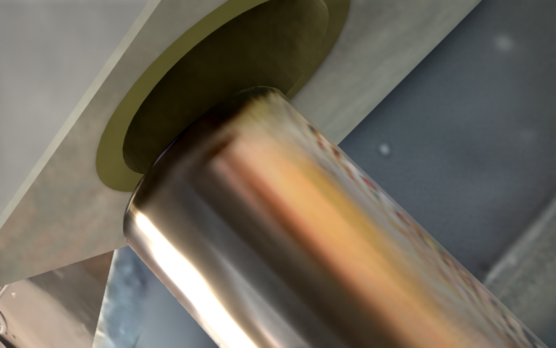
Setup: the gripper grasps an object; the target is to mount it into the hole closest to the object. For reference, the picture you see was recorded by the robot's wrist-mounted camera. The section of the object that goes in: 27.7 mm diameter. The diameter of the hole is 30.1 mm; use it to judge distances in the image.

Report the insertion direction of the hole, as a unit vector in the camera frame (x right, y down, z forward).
[-0.61, -0.76, 0.24]
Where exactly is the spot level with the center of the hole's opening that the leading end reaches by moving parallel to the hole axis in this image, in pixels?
[191, 149]
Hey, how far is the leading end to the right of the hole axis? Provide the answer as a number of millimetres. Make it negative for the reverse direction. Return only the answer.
-8.3
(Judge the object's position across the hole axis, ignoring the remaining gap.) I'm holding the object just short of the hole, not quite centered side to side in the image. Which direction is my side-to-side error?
Leftward.
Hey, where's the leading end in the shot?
[203, 165]
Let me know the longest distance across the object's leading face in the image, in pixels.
215 px
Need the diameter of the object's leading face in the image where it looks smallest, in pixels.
71 px
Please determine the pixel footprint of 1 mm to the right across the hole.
8.4
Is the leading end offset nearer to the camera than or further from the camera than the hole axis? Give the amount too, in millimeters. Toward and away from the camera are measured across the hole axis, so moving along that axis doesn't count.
Further, 7.2 mm
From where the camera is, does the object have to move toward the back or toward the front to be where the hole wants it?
front
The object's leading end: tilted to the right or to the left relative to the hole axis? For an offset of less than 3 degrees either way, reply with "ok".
Left
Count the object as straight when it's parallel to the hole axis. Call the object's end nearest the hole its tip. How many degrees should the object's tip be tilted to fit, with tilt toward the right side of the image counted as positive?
7°
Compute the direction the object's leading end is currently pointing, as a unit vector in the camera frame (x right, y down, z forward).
[-0.70, -0.67, 0.24]
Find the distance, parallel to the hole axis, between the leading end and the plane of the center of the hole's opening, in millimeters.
2.6 mm
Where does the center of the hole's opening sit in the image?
[230, 91]
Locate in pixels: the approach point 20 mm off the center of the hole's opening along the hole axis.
[336, 221]
